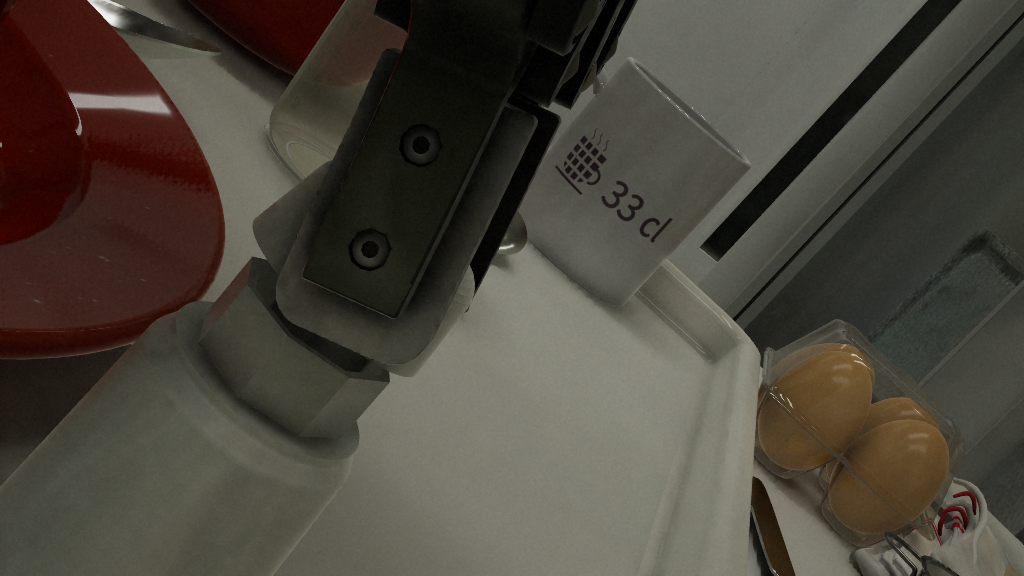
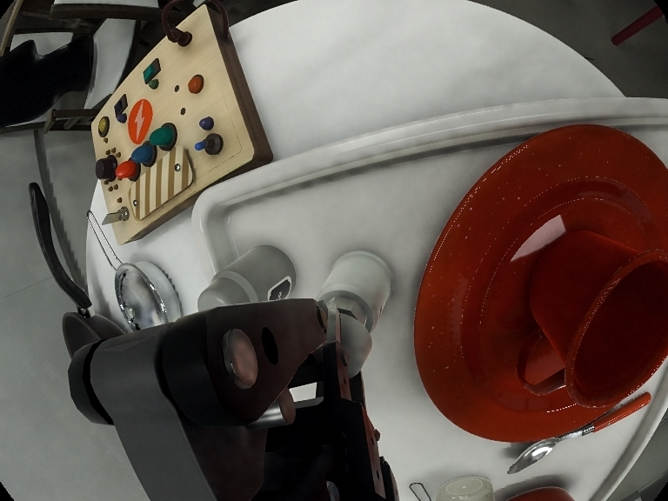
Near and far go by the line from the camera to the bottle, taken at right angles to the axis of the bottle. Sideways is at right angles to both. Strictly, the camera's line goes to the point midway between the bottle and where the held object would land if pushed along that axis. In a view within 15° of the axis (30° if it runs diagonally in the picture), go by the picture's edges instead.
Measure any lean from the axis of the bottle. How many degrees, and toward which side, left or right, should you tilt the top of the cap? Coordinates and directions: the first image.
4.1 degrees, left

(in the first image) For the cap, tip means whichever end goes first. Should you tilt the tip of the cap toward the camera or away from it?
away

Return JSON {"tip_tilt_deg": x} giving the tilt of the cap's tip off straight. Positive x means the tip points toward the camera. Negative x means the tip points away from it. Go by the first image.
{"tip_tilt_deg": 4.3}

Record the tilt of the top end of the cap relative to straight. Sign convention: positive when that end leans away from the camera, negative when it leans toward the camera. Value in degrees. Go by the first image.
4.3°

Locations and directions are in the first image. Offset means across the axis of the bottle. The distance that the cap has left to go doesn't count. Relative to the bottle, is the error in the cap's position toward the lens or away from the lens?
Away from the lens

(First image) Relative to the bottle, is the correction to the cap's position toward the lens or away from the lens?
Toward the lens
